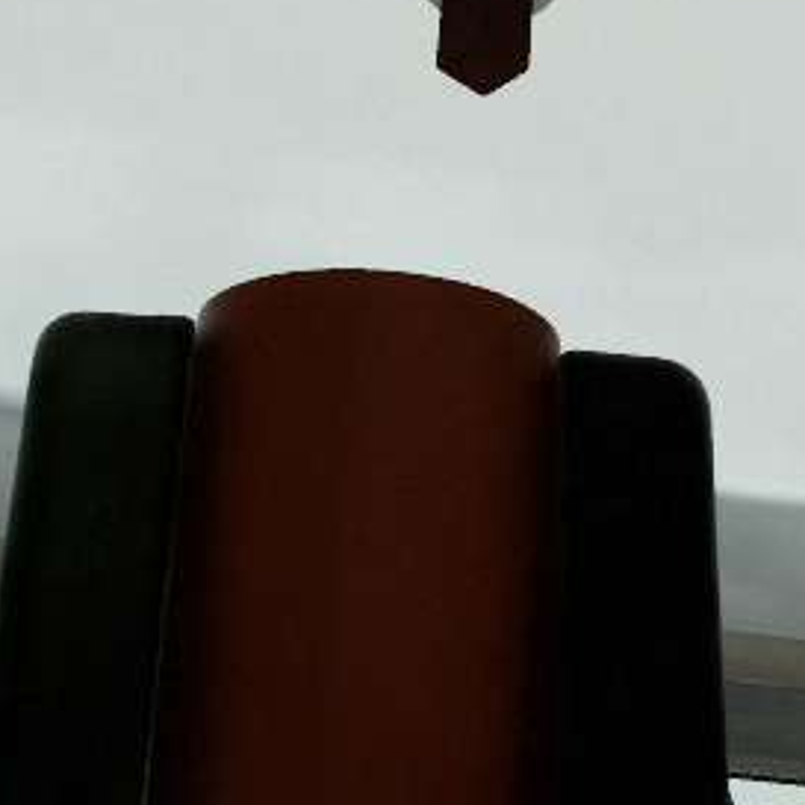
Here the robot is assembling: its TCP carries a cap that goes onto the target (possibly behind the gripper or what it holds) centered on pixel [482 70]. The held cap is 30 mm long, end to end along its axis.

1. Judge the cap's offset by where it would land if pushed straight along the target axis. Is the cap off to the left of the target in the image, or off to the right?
It's off to the left.
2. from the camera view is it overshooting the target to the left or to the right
to the left
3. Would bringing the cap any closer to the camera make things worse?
No
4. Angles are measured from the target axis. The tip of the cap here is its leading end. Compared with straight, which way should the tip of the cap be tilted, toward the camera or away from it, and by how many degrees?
Away from the camera, 13°
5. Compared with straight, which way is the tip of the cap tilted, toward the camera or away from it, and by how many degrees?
Toward the camera, 13°
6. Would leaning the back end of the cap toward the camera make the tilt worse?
No
